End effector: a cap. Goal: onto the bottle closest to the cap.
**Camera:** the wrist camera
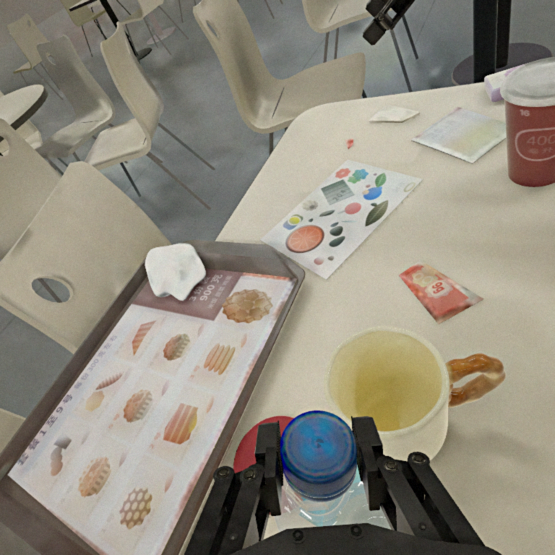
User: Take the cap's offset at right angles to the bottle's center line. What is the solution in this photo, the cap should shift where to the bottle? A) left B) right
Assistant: A
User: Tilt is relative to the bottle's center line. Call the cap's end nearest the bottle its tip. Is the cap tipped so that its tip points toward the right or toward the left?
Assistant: Its tip points toward the left.
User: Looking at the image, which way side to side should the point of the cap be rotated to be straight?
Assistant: Right
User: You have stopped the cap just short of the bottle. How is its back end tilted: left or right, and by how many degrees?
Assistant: Right, 14.2°
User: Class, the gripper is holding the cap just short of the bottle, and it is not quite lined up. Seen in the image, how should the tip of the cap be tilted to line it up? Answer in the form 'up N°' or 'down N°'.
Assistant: up 9.8°
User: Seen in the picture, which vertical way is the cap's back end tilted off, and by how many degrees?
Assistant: Up, 9.8°
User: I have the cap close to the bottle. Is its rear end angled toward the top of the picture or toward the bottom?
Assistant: Top
